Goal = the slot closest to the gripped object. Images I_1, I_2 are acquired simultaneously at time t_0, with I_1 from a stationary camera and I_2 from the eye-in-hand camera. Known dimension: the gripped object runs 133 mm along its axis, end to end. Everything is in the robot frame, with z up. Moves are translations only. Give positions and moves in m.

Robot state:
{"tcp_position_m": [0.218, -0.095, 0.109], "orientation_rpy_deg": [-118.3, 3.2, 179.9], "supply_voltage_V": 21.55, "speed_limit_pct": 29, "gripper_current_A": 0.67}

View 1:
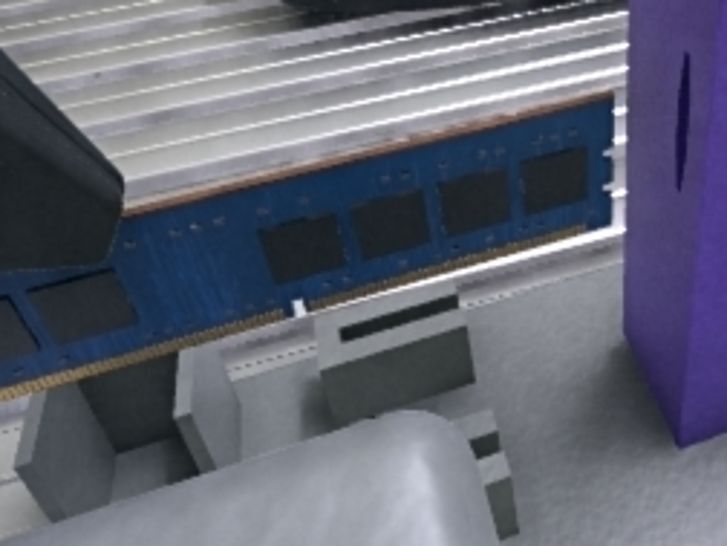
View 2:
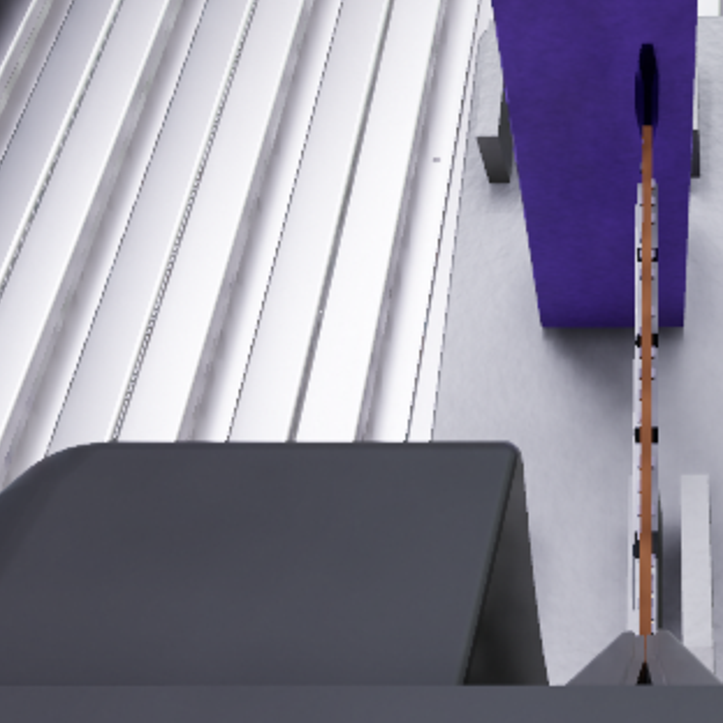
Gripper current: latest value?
0.67 A

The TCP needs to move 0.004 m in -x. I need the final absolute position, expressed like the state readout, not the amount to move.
[0.214, -0.095, 0.109]
